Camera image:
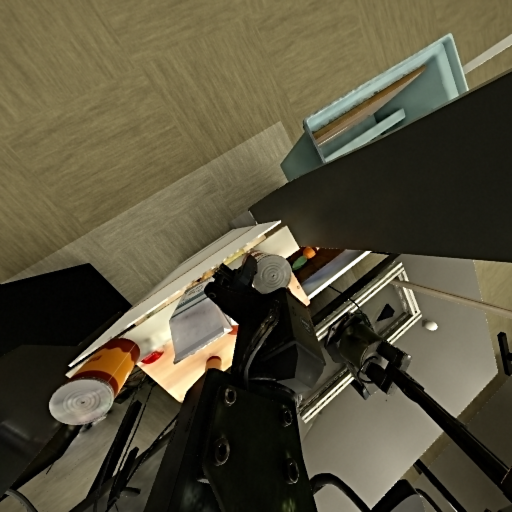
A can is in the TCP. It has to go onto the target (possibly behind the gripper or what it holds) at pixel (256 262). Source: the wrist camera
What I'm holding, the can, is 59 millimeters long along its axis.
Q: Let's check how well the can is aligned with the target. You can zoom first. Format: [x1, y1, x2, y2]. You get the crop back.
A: [150, 170, 340, 360]
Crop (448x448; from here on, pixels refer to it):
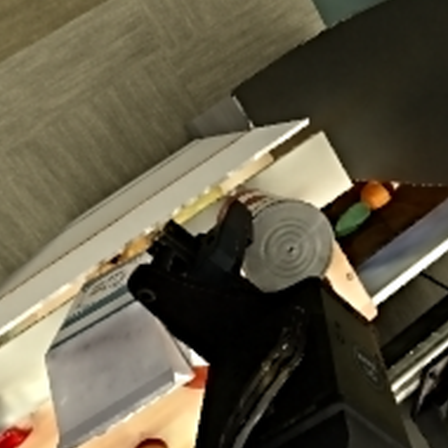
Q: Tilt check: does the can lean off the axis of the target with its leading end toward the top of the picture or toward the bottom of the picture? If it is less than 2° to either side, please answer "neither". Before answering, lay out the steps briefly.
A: Leading end at [251, 224]
50 mm back along its center line: [281, 244]
If it were straight, that would be at [280, 246]
The difference has a component of 1.8 px toward the top of the picture
At about 2.17 px/mm, that's 1.8 / 2.17 = 0.8 mm
Its back end leans asin(0.8 / 50) = 1° that way, so its leading end points toward the bottom of the picture
=> neither
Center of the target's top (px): [251, 218]
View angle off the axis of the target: 18°
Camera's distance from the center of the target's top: 21.7 cm
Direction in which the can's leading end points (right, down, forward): [-0.26, -0.12, 0.96]
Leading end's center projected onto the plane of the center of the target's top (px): [251, 224]
